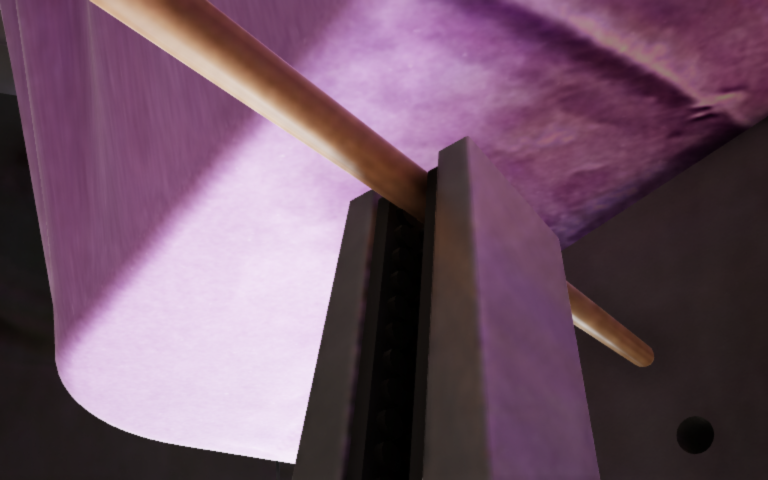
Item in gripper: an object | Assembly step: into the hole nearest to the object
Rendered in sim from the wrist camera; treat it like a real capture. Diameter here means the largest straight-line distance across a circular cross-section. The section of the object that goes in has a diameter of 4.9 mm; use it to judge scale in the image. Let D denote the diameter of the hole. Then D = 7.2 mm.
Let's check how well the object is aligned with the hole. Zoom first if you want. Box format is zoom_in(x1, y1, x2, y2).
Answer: zoom_in(520, 270, 730, 480)
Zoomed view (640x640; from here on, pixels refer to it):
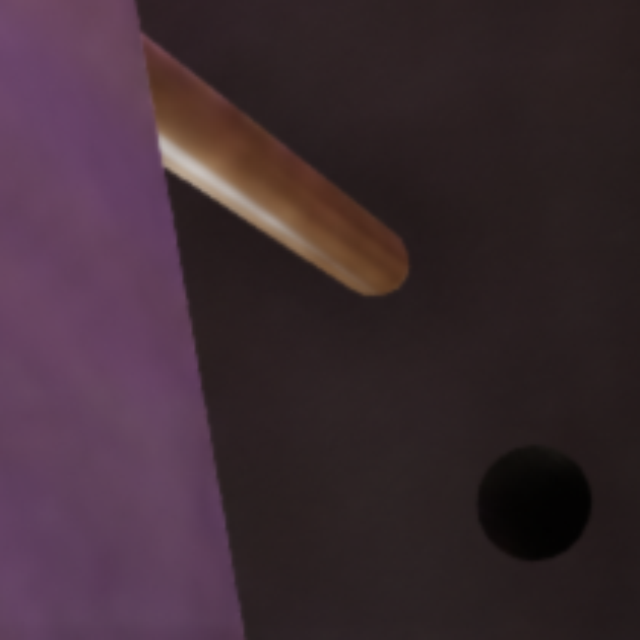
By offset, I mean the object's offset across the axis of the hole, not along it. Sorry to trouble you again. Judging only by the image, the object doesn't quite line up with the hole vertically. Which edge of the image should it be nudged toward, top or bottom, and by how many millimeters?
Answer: Bottom, 8.5 mm
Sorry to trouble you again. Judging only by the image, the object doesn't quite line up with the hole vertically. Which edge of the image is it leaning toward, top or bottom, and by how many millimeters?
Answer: Top, 8.5 mm
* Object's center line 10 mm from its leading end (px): (311, 216)
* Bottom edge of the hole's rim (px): (543, 560)
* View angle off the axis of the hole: 25 degrees
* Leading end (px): (385, 270)
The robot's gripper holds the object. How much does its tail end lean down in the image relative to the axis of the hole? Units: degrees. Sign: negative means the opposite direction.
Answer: 0
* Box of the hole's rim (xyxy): [477, 445, 591, 560]
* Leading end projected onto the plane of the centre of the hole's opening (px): (525, 370)
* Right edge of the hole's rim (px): (591, 491)
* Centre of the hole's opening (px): (533, 502)
